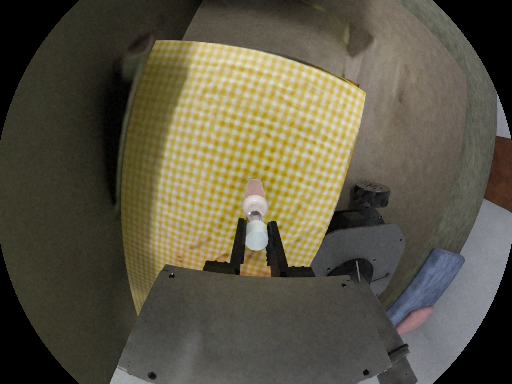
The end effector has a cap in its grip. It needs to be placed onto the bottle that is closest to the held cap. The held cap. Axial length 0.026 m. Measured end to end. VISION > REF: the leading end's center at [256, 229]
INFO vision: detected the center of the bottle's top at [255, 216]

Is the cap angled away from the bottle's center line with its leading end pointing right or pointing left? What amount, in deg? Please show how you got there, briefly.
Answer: Leading end at [256, 229]
20 mm back along its center line: [256, 238]
If it were straight, that would be at [256, 238]
The difference has a component of 0.3 px right
At about 0.91 px/mm, that's 0.3 / 0.91 = 0.3 mm
Its back end leans asin(0.3 / 20) = 1° that way, so its leading end points left
Final answer: 1 deg left

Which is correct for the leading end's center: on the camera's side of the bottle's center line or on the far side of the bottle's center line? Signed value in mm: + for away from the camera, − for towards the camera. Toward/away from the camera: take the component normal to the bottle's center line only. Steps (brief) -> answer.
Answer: Leading end at [256, 229], bottle at [255, 216]
Gap along the axis ≈ 23.6 mm
Pushed straight on, it lands at [255, 220]
Its miss has a component of 4.0 px away from the camera
Scale that way ≈ 0.69 px/mm
Offset = 4.0 / 0.69 = 5.8 mm
Final answer: +5.8

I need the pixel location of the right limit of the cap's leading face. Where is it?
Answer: [266, 229]

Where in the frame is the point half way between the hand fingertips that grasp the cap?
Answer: [256, 230]

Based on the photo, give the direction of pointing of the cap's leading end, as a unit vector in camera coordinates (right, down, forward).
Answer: [-0.02, -0.30, 0.95]

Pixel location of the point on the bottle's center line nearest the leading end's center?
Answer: [255, 225]
